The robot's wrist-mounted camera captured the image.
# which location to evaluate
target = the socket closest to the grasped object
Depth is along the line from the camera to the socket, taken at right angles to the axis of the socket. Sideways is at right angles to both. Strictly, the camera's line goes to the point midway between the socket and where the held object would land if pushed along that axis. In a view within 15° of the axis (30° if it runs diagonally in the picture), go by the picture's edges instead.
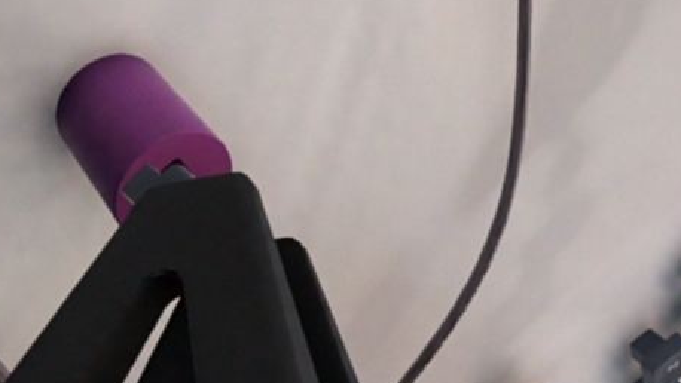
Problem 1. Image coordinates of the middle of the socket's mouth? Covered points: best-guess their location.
(175, 189)

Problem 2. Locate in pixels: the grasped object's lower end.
(148, 192)

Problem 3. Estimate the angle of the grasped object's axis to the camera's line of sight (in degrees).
44 deg

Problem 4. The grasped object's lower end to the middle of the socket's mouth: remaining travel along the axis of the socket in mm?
6.2 mm

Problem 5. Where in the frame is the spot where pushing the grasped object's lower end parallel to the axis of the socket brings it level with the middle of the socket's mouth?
(130, 168)

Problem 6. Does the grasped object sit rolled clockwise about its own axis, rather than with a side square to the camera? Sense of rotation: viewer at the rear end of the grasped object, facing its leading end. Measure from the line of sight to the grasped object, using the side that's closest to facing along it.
yes

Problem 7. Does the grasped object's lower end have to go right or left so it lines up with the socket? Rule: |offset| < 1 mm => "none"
right

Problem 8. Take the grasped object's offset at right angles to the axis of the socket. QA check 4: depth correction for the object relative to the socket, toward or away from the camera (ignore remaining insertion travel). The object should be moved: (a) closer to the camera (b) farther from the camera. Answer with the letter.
b
